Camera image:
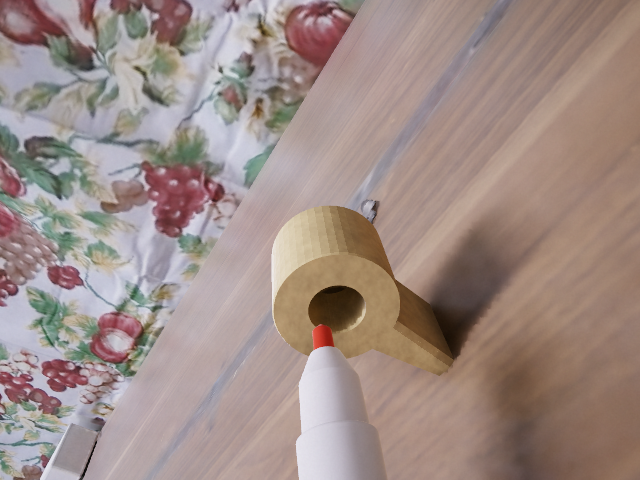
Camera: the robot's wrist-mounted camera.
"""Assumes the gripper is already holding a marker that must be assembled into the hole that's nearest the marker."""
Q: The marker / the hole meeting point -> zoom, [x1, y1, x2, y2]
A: [160, 190, 450, 480]
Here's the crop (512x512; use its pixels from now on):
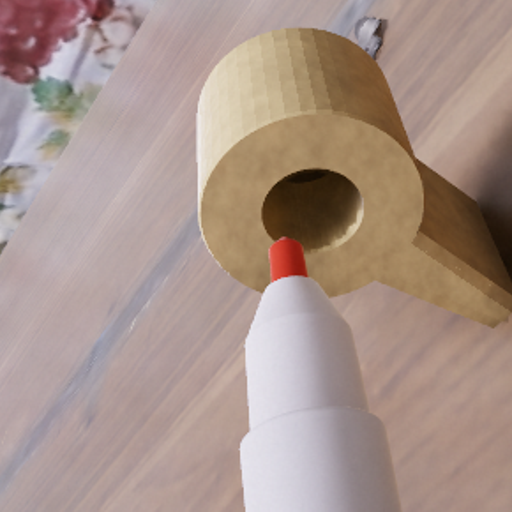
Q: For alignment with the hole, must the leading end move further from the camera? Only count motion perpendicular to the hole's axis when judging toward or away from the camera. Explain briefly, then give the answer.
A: Leading end at [283, 236], hole at [312, 211]
Gap along the axis ≈ 9.6 mm
Pushed straight in, it lands at [278, 194]
Its miss has a component of 22.3 px nearer to the camera
Scale that way ≈ 5.95 px/mm
Offset = 22.3 / 5.95 = 3.7 mm
Answer: Yes
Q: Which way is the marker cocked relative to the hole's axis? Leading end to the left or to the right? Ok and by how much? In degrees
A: 0 deg
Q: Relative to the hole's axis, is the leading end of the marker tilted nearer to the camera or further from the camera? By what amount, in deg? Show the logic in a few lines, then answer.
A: If it were straight, the marker would be seen about 36° from end-on
It's seen about 56° from end-on
Its tail end leans 56 - 36 = 20° further from the camera, so its leading end points nearer to the camera
Answer: Nearer, 20 deg
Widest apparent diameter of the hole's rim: 103 px
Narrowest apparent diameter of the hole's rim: 84 px
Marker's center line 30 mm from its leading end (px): [316, 463]
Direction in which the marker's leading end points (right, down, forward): [-0.12, -0.73, 0.67]
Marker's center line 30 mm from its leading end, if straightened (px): [306, 408]
